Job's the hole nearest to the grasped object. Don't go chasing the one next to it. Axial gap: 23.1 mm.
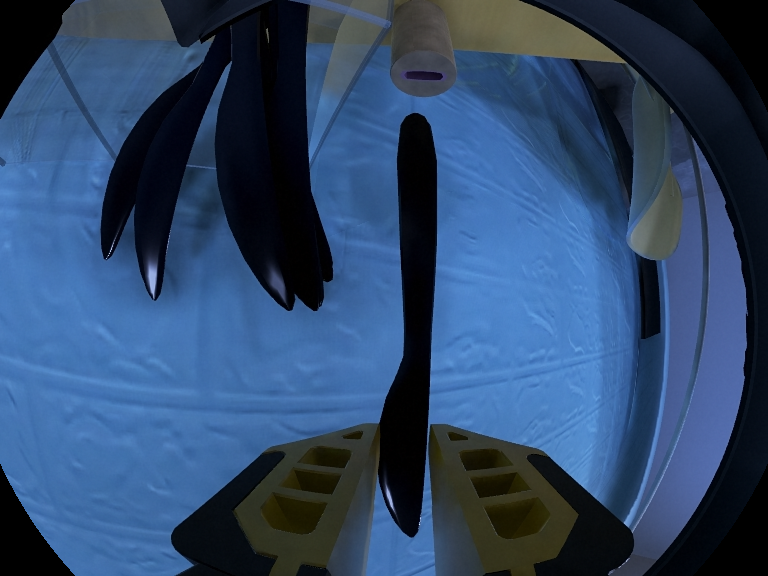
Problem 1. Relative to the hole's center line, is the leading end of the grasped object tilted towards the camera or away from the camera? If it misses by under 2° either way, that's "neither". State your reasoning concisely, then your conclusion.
Leading end at (415, 114)
50 mm back along its center line: (414, 242)
If it were straight, that would be at (416, 239)
The difference has a component of 3.4 px away from the camera
At about 0.93 px/mm, that's 3.4 / 0.93 = 3.7 mm
Its rear end leans asin(3.7 / 50) = 4° that way, so its leading end points towards the camera
Answer: towards

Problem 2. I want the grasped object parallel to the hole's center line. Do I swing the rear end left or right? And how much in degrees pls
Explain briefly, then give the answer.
Leading end at (415, 114)
50 mm back along its center line: (414, 242)
If it were straight, that would be at (416, 239)
The difference has a component of 2.0 px left
At about 3.18 px/mm, that's 2.0 / 3.18 = 0.6 mm
Its rear end leans asin(0.6 / 50) = 1° that way, so its leading end points right
Answer: 1° right
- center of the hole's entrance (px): (423, 75)
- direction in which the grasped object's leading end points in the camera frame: [0.04, -1.00, 0.06]
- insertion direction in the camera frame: [0.04, -0.99, 0.13]
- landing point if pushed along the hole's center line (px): (414, 76)
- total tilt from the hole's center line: 4°
